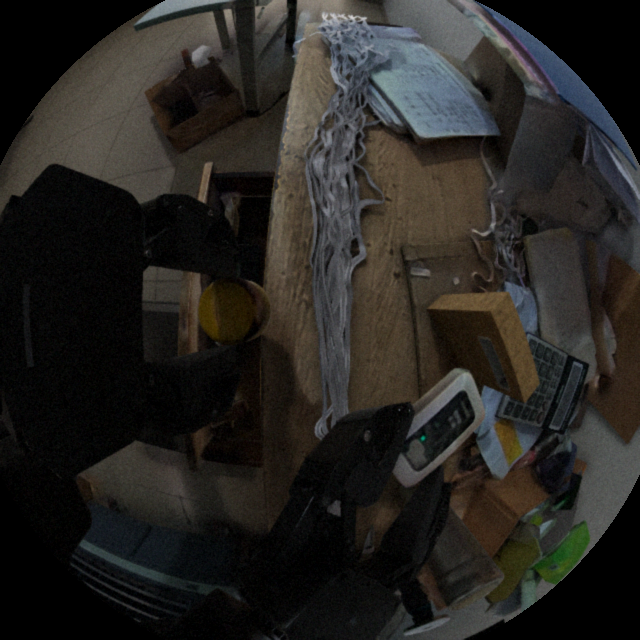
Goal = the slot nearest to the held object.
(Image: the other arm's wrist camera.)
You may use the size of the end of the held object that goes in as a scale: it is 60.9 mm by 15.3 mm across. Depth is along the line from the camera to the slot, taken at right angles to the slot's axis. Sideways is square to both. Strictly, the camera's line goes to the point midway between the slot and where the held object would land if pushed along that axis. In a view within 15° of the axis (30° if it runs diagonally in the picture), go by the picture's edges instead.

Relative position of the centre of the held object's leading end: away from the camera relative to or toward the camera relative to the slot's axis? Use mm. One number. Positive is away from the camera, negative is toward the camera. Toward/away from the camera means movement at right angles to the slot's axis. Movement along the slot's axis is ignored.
-4.8
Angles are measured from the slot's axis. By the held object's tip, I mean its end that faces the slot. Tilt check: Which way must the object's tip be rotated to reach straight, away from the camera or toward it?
The tip must be rotated 8° toward the camera.
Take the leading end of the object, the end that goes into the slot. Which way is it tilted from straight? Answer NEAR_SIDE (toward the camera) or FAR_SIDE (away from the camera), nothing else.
FAR_SIDE
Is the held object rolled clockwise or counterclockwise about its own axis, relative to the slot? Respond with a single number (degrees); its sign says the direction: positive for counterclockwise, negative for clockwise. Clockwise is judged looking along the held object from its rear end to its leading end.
+2
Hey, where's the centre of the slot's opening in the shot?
(495, 364)
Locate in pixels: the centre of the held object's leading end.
(474, 390)
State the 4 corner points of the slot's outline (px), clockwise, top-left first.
(478, 338), (490, 340), (509, 389), (498, 385)
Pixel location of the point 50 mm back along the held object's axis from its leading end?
(434, 429)
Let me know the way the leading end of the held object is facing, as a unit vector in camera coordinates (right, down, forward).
[0.83, -0.54, 0.16]
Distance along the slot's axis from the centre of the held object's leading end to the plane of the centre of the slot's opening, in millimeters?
34.6 mm
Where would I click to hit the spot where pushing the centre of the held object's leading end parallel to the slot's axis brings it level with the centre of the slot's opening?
(498, 364)
